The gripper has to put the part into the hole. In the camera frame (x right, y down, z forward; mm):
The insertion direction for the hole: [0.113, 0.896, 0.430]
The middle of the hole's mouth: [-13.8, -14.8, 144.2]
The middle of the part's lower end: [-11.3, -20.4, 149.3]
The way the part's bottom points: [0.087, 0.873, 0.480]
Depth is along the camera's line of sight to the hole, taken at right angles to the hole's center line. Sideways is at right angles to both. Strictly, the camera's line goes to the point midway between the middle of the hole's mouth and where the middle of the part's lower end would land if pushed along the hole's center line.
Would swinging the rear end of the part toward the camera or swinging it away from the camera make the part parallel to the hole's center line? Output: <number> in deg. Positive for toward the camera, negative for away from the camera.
-3
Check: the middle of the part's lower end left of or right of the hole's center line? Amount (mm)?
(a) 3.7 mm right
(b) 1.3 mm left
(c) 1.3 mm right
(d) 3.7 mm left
a
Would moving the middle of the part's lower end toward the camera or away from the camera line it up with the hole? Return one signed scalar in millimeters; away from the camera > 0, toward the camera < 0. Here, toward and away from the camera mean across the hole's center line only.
-6.6
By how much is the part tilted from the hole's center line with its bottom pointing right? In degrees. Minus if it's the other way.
-1
